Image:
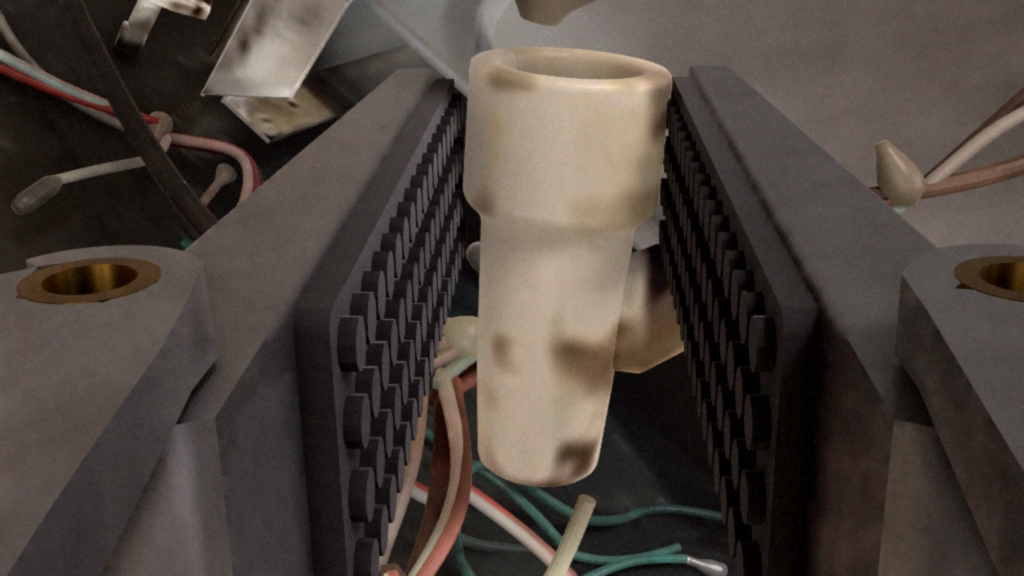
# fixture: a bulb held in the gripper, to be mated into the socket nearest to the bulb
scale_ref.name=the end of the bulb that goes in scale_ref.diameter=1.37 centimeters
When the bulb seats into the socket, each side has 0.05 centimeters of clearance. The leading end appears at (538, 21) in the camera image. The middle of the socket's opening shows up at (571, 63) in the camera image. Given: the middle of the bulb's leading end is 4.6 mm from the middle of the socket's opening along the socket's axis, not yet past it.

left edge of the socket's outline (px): (498, 57)
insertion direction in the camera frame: [-0.07, 0.93, 0.35]
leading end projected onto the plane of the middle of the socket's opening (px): (535, 67)

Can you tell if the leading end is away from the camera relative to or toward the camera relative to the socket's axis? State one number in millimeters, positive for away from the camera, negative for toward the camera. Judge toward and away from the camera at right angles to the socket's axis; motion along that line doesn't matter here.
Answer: -4

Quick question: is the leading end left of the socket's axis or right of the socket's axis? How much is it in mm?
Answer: left, 4 mm

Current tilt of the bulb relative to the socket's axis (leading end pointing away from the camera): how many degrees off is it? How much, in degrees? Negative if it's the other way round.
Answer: 3.8

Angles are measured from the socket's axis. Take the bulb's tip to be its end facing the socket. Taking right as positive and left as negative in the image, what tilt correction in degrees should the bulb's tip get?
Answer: 9.0°

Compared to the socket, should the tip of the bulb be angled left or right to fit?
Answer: Right.
